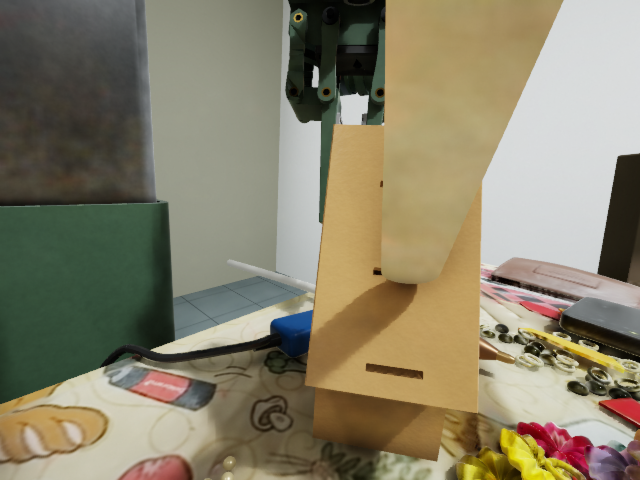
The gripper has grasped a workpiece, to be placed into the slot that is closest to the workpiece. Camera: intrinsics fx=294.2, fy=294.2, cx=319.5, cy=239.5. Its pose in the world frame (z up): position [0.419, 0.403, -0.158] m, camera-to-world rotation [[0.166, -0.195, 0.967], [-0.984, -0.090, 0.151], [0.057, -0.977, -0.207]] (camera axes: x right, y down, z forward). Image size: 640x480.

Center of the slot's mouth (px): (400, 273)
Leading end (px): (407, 281)
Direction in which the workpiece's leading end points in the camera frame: [0.18, 0.49, 0.86]
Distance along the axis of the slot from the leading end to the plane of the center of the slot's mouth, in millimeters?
Unclear when looking along the axis: probably 0 to 9 mm. A look from the side would help.
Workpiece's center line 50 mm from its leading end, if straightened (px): (474, 263)
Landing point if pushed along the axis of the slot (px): (407, 281)
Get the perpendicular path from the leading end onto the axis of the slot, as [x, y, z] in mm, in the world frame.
[0.7, 2.1, 1.8]
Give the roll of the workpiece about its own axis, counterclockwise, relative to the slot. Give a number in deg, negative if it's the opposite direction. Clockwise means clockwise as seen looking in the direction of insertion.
+1
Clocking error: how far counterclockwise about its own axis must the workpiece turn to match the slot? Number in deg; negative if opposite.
-1
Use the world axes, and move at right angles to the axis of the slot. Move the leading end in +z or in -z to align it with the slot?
+z
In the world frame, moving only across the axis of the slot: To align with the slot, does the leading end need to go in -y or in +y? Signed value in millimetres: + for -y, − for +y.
-2.1
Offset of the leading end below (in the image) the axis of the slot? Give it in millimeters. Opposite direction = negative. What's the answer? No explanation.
+2.2
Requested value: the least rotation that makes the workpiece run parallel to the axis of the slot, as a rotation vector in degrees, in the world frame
[2, -18, 5]
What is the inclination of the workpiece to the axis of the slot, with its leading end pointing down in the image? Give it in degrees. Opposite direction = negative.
+19
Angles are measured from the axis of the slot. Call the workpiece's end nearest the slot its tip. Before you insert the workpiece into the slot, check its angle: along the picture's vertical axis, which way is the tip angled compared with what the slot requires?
Down
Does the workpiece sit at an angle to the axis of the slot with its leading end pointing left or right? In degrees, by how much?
Right, 3°
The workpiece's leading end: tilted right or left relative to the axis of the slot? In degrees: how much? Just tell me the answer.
Right, 3°
